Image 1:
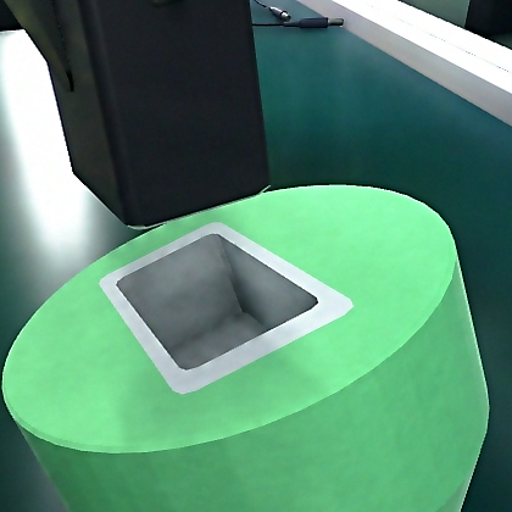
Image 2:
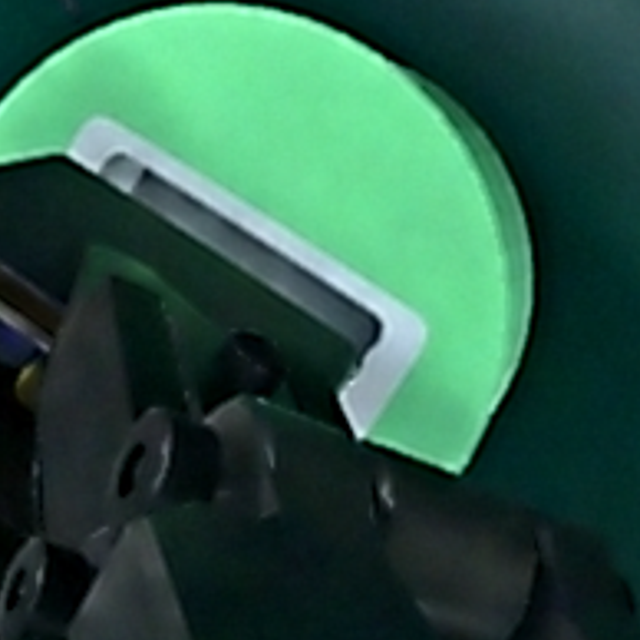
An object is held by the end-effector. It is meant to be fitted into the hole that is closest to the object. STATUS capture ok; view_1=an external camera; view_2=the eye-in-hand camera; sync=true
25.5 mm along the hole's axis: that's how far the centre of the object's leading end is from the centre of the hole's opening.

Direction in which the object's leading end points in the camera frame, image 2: [0.45, -0.18, 0.87]
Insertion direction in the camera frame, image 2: [0.35, -0.04, 0.94]
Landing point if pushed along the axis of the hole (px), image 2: (202, 309)
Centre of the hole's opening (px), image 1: (201, 290)
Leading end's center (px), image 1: (158, 183)

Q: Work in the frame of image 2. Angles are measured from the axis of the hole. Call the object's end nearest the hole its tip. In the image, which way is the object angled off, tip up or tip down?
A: Tip up

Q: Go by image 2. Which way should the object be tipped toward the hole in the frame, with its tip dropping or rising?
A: dropping
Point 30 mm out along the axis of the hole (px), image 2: (153, 326)
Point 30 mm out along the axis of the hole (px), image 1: (150, 163)
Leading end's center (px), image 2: (162, 324)
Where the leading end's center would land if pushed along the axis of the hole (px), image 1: (201, 290)
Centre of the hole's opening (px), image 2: (202, 308)
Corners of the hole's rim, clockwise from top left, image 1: (113, 282), (213, 231), (324, 302), (184, 374)
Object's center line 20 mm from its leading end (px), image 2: (100, 363)

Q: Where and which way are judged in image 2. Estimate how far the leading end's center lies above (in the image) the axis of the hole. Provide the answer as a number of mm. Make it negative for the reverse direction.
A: 0
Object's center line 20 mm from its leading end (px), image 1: (139, 81)

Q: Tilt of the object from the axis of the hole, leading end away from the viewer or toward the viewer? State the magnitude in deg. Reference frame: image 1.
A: 1° toward

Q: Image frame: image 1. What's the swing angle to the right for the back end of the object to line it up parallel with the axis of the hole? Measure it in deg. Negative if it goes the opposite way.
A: -11

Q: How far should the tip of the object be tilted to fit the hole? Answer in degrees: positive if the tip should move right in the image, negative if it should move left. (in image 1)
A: +11°
